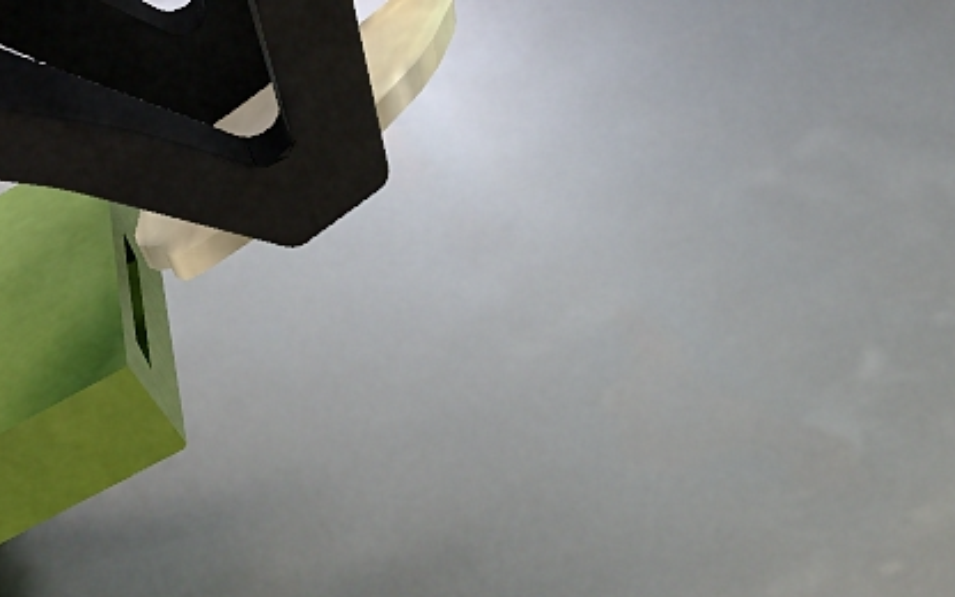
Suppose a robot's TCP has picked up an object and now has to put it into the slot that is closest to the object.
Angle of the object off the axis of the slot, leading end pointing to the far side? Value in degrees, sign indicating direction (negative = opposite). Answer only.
-4
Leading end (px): (141, 254)
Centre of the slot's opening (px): (136, 297)
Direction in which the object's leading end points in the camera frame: [-0.78, 0.61, 0.17]
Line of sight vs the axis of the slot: 77°
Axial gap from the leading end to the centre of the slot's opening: 2.0 mm
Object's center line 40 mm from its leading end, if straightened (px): (436, 93)
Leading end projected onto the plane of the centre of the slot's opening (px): (126, 262)
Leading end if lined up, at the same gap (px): (151, 289)
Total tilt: 11°
